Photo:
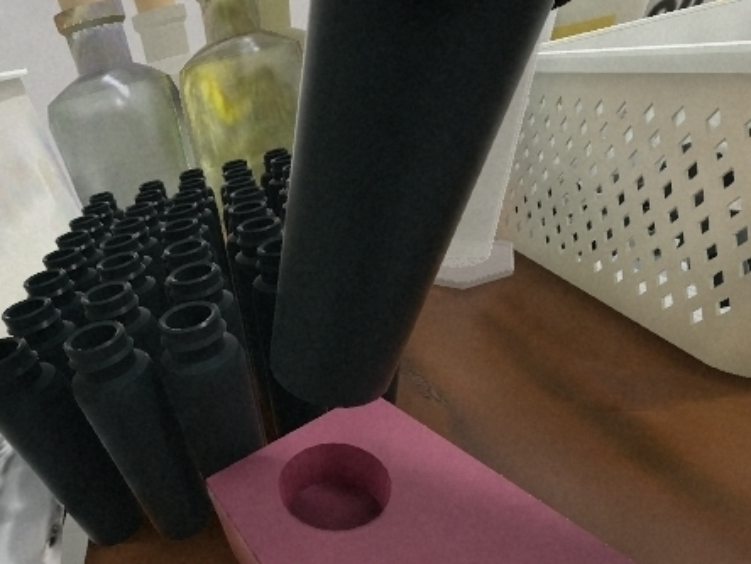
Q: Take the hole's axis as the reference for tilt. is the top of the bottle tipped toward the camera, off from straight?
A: yes

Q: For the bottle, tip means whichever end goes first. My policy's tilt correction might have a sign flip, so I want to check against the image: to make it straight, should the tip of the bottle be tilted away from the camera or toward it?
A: The tip should be tilted toward the camera.

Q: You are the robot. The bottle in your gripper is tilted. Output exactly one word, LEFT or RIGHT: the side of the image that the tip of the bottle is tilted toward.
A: LEFT

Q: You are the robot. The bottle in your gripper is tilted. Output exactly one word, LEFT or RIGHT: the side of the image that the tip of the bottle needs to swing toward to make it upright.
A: RIGHT

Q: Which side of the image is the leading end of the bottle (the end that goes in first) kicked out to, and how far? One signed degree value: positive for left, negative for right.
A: 13°
